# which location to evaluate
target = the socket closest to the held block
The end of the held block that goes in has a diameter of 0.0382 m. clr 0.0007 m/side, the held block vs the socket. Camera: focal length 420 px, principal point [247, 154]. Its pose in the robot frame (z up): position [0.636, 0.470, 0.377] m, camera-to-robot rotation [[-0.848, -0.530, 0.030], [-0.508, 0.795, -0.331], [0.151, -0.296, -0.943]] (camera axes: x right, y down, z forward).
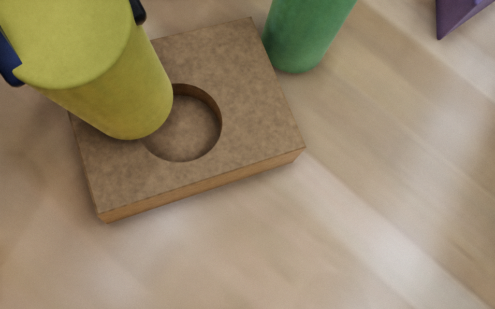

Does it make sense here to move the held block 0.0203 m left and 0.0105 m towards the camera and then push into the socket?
No. That move goes the wrong way. Tilt the held block's tail end 9 deg right and 7 deg away from the camera, pivoting on its bottom. Shift the held block 0.0203 m right and 0.0105 m towards the camera. Then slide it straight in.
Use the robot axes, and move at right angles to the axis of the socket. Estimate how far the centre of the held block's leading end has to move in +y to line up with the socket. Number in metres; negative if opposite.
-0.0057
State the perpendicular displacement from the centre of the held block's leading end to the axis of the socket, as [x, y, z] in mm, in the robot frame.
[-22.1, -5.7, 0.0]
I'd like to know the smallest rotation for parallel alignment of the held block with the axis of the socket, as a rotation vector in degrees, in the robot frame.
[11, -2, 0]
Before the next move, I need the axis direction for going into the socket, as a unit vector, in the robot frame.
[0.00, 0.00, -1.00]
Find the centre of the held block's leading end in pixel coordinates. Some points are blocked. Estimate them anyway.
[130, 98]
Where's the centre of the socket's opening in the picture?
[179, 121]
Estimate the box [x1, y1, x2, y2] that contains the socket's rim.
[135, 83, 222, 162]
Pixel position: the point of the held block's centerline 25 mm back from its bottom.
[113, 79]
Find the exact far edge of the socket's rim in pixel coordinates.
[173, 83]
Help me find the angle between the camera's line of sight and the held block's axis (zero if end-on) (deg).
22
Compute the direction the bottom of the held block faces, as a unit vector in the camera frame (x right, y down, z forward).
[-0.01, 0.15, 0.99]
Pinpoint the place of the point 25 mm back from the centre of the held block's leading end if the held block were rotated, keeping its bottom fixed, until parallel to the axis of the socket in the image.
[123, 71]
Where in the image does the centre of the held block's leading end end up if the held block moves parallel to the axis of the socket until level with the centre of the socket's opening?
[132, 105]
